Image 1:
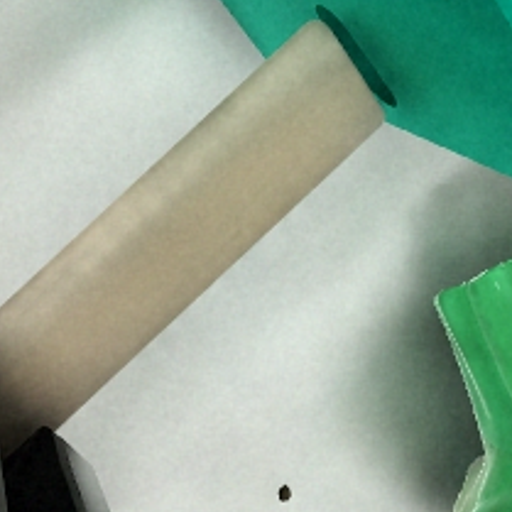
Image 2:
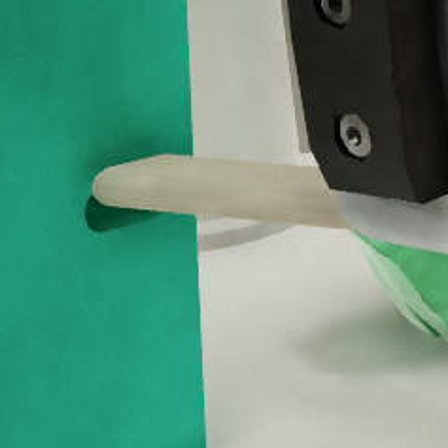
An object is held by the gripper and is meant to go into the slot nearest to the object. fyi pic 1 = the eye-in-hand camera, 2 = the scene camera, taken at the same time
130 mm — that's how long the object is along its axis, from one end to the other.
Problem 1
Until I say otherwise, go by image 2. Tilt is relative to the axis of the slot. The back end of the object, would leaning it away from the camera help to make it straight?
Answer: Yes
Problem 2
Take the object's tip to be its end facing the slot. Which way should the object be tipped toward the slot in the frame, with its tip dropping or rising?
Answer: rising
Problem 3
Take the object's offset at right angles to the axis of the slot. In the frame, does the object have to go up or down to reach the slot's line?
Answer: It has to go down in the frame.
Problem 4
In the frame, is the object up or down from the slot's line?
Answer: It's up from the line in the frame.
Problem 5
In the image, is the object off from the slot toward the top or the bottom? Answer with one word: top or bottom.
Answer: top
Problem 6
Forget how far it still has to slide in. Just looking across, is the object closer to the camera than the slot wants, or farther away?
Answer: closer
